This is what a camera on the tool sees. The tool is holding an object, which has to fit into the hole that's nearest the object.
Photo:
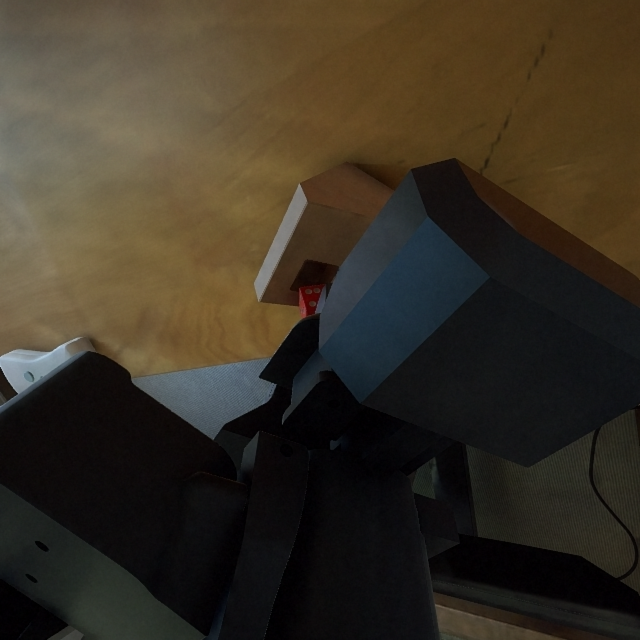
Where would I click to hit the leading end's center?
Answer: [314, 296]

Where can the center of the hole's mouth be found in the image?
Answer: [314, 278]

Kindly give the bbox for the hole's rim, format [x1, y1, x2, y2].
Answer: [288, 259, 341, 295]

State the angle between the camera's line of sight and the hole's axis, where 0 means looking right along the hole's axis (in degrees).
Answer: 47°

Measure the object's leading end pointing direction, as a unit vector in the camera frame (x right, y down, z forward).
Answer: [-0.24, -0.74, 0.63]

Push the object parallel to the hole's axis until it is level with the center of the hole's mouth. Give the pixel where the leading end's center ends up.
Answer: [313, 293]

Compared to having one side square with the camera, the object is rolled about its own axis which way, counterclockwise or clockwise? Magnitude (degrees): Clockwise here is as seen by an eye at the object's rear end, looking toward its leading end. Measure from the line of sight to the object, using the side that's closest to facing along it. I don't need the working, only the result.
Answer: Clockwise, 13°

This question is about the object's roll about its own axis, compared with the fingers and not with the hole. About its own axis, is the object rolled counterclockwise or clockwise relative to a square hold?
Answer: Counterclockwise

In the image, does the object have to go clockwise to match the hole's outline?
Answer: Yes.

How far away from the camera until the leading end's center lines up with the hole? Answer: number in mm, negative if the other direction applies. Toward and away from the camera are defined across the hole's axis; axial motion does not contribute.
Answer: -9.3
